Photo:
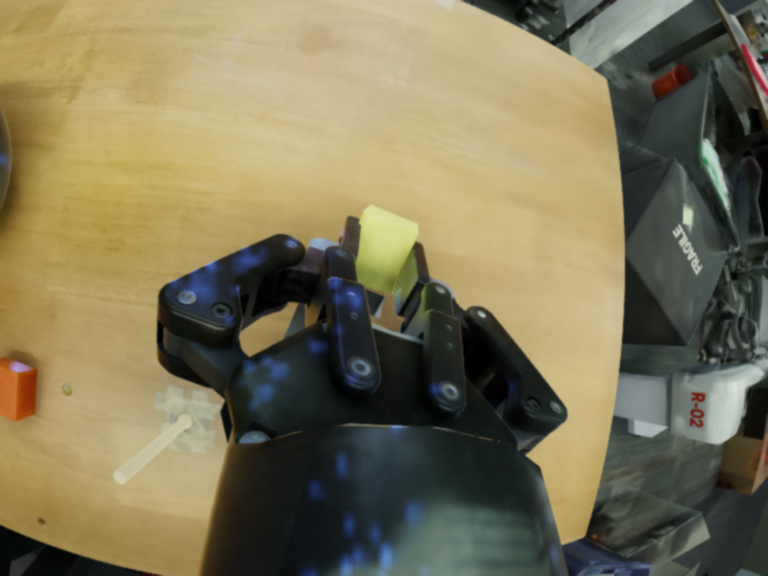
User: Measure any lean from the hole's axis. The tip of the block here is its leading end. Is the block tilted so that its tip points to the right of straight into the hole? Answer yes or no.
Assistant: yes
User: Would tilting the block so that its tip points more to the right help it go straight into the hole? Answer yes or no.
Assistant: no
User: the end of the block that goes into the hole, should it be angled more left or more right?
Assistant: left
